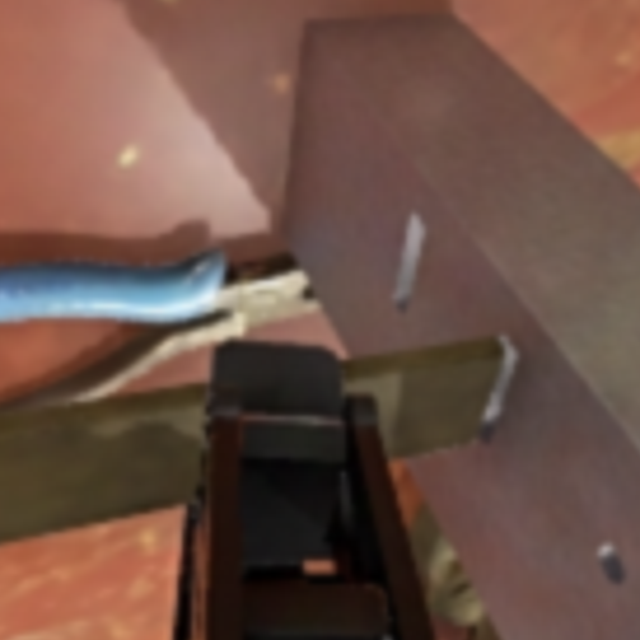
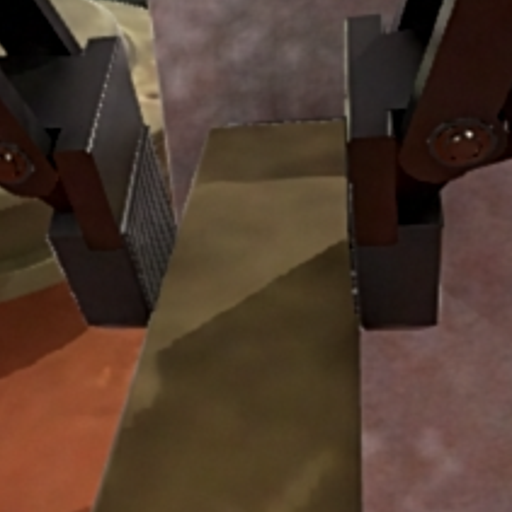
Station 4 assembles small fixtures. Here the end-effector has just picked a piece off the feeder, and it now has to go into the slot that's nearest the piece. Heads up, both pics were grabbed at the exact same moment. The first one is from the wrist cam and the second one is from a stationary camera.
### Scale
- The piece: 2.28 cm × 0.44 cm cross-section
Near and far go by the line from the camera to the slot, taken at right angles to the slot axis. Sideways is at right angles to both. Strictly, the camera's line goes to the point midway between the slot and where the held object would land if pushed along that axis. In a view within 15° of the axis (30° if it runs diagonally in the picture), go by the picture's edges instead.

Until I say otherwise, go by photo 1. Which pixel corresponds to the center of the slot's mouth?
[494, 391]
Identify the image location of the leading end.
[487, 390]
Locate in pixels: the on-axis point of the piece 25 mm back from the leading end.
[353, 415]
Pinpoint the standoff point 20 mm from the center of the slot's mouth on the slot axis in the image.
[392, 418]
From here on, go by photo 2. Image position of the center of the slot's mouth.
[302, 135]
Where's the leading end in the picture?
[281, 133]
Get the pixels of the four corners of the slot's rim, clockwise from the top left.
[225, 123], [379, 113], [380, 146], [228, 155]
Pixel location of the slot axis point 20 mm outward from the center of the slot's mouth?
[304, 190]
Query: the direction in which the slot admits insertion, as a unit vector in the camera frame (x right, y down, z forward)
[0.14, -0.43, 0.89]
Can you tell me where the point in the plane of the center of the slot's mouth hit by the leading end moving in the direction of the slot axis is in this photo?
[282, 126]
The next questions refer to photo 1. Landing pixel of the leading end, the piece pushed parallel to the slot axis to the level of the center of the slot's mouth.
[502, 386]
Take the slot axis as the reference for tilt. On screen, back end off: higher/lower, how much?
Higher, 4°
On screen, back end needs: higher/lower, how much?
Lower, 4°
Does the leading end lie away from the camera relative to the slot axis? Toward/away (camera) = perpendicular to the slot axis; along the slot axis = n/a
No
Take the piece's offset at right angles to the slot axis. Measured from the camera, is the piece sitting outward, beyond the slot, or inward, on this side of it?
Inward
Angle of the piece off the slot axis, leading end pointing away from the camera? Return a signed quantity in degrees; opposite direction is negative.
+2
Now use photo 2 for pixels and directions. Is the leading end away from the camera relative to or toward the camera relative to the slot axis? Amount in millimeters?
1.6 mm toward
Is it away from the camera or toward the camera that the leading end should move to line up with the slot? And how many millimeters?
1.6 mm away
